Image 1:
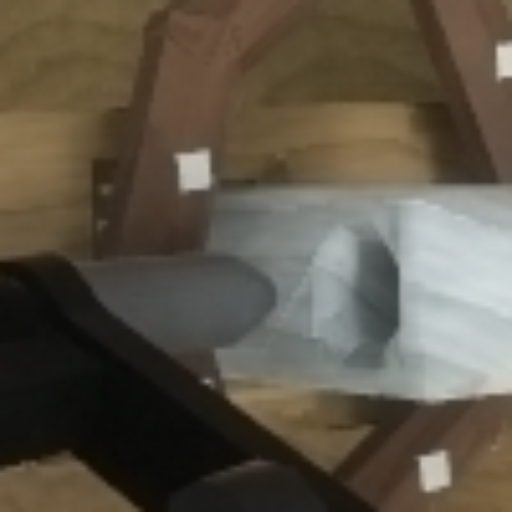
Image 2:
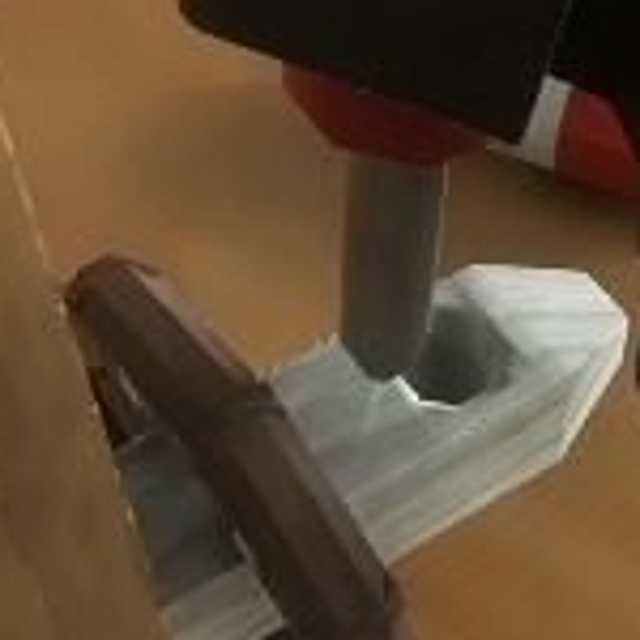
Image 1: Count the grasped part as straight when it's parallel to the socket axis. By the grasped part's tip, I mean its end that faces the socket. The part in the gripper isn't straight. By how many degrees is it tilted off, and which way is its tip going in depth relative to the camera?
5°, tip away from the camera
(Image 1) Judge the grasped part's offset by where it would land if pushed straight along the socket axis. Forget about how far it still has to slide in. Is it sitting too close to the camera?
No
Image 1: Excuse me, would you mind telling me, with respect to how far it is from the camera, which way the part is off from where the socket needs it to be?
Too far from the camera
